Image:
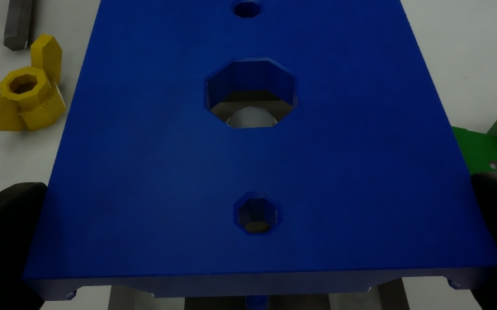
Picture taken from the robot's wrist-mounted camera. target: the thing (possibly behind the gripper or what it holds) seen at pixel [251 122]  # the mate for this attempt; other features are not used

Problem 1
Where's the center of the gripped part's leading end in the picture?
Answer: [252, 122]
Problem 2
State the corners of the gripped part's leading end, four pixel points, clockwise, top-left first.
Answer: [113, 21], [382, 9], [482, 289], [44, 301]
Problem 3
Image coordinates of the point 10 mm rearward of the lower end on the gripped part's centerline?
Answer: [251, 96]
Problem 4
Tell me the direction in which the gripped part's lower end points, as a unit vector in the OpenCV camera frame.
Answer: [0.04, 0.63, 0.77]
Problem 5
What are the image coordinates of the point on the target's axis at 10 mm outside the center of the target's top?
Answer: [251, 96]
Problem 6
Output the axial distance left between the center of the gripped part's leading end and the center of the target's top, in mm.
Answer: 2.2 mm
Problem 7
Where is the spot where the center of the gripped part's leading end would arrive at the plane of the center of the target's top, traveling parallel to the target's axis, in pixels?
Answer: [252, 127]
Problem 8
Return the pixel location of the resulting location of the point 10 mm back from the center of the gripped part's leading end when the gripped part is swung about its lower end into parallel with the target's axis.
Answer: [251, 96]
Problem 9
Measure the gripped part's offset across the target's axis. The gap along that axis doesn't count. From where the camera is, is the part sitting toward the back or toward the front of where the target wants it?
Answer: front
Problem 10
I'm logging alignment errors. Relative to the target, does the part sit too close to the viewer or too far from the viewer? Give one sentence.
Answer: It sits too close to the viewer.
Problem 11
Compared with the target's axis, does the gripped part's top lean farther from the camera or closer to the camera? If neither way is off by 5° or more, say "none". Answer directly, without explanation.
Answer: none
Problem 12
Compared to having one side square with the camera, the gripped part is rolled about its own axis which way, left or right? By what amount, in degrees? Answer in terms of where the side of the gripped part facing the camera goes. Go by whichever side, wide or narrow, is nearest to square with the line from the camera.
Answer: Right, 1°
